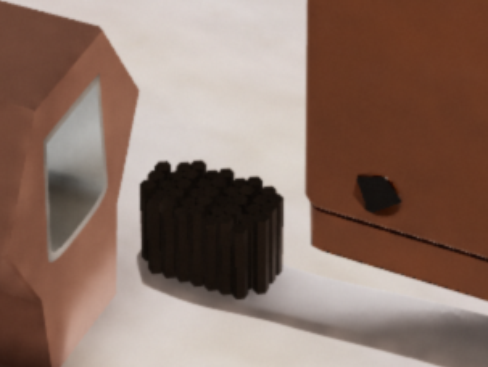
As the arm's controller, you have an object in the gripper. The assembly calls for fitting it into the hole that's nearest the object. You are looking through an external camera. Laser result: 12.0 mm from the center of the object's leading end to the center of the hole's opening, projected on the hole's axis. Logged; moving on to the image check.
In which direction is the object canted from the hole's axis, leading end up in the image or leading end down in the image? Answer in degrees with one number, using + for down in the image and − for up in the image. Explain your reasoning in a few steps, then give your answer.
Leading end at (141, 216)
30 mm back along its center line: (334, 273)
If it were straight, that would be at (335, 271)
The difference has a component of 2.5 px down in the image
At about 7.2 px/mm, that's 2.5 / 7.2 = 0.3 mm
Its back end leans asin(0.3 / 30) = 1° that way, so its leading end points up in the image
Final answer: -1
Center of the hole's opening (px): (75, 170)
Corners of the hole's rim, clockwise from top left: (98, 80), (104, 193), (51, 260), (44, 146)
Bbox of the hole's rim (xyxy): [44, 80, 104, 260]
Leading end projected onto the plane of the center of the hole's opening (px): (66, 195)
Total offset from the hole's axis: 3.8 mm
